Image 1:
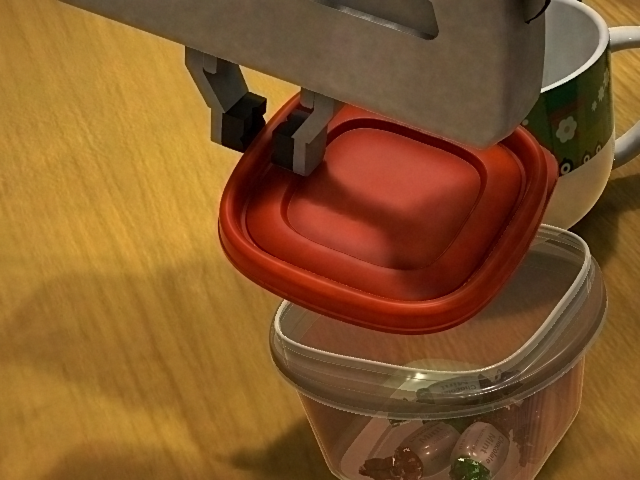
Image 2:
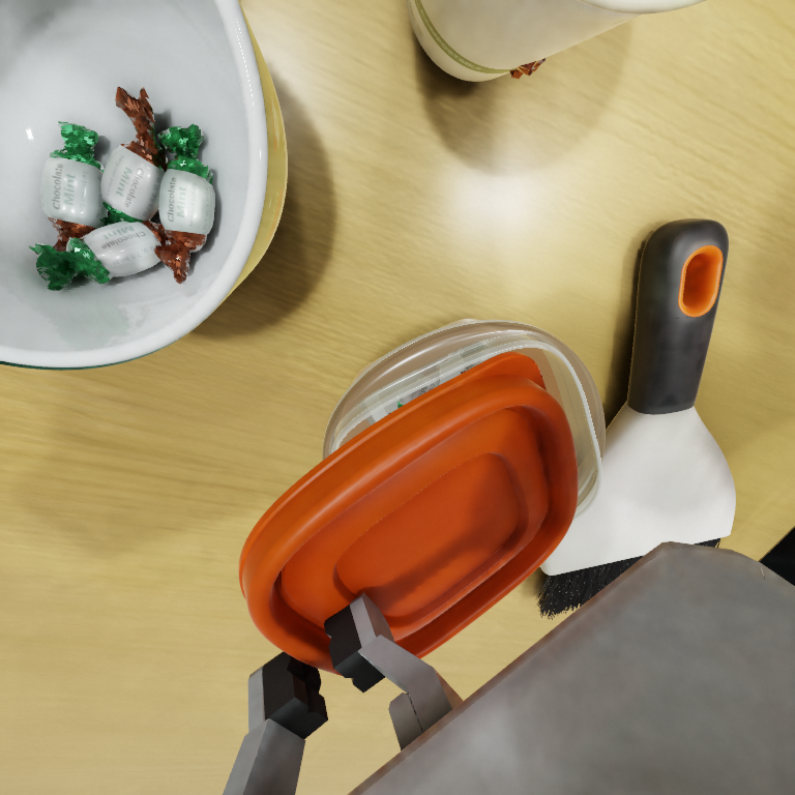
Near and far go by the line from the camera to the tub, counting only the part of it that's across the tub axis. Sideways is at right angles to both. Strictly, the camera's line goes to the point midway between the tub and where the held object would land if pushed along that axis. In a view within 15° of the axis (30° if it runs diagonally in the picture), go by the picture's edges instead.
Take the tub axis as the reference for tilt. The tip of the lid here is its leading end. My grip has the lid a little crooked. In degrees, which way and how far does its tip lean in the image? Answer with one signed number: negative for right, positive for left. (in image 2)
15.8°

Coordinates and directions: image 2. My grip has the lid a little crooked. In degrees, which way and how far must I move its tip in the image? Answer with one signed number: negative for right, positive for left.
-15.8°

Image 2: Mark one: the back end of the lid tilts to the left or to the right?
right

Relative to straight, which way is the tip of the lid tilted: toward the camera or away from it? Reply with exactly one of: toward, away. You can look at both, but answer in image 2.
toward

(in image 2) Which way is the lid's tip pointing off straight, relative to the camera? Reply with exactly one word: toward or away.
toward

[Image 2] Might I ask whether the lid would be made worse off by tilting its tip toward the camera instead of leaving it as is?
Yes

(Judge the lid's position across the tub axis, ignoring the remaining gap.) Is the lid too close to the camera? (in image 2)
Yes.

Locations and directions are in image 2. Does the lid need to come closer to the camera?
No.

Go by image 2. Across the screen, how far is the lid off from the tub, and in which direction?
21.6 mm to the left

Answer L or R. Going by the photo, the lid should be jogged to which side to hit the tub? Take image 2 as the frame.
R
